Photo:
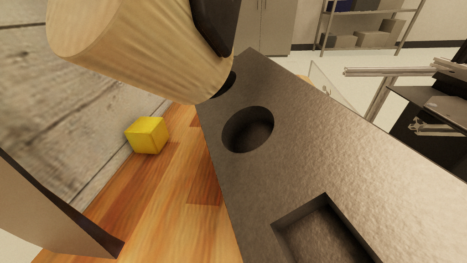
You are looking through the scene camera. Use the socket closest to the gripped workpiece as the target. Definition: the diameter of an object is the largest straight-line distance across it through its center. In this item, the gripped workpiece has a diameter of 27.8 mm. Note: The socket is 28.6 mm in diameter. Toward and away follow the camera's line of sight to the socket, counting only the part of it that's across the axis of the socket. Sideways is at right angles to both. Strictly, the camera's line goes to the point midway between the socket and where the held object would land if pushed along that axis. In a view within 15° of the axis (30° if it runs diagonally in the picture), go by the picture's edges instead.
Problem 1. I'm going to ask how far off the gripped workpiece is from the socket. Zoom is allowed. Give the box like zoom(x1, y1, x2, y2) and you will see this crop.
zoom(70, 0, 320, 250)
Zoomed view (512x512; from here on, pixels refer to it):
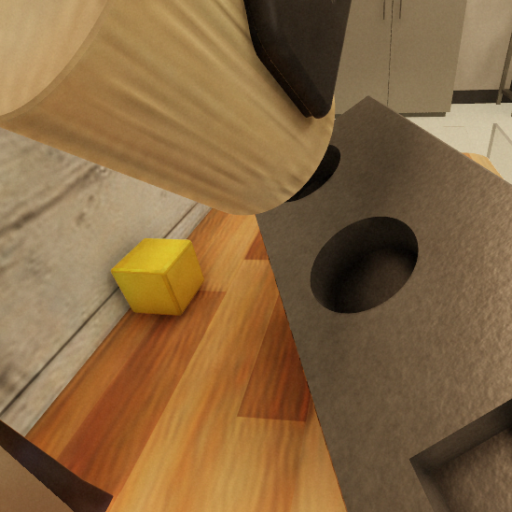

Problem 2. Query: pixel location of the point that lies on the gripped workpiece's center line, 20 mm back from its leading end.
(140, 39)

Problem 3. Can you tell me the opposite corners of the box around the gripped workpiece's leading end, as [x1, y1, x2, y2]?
[191, 46, 336, 216]

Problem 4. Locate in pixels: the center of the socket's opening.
(360, 261)

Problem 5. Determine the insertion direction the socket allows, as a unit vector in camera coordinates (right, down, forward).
[0.46, 0.56, 0.69]

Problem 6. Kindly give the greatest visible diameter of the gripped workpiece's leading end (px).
180 px

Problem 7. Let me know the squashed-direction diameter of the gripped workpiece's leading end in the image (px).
132 px

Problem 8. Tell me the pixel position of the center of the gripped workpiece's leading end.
(256, 130)

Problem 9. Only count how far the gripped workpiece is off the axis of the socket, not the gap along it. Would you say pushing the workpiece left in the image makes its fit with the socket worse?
Yes

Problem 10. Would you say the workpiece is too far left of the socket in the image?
Yes

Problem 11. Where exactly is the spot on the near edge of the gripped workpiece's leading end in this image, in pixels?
(307, 184)

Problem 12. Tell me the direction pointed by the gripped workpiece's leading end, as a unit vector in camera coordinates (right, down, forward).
[0.41, 0.11, 0.91]

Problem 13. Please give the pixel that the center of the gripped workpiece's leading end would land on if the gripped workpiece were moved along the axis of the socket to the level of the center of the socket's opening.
(360, 270)

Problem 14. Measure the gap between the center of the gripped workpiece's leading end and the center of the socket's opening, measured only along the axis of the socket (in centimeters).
3.98 cm

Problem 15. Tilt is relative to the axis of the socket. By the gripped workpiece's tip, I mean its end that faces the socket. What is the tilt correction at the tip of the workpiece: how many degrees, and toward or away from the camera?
27° toward the camera

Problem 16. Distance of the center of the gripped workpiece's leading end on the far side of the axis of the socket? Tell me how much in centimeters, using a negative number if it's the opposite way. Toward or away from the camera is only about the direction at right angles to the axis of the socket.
-0.25

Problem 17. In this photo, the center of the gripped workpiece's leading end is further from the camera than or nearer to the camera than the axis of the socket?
nearer

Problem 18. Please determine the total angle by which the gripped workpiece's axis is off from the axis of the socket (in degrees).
29°
